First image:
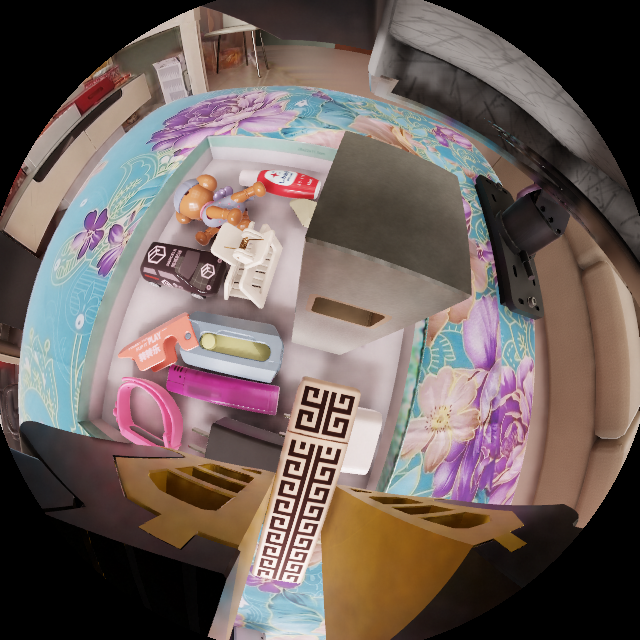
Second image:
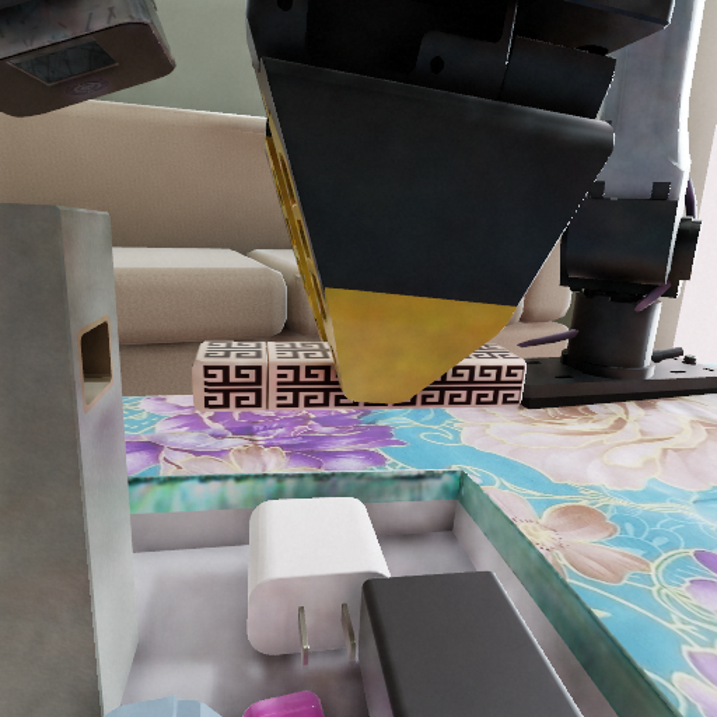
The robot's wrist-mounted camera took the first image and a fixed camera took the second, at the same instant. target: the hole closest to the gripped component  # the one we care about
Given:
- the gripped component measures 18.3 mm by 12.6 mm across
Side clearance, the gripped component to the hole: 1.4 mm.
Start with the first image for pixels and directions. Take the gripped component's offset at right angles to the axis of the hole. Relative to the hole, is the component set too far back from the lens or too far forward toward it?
Too far back from the lens, 3.8 mm.
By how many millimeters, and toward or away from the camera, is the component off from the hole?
3.8 mm away from the camera.
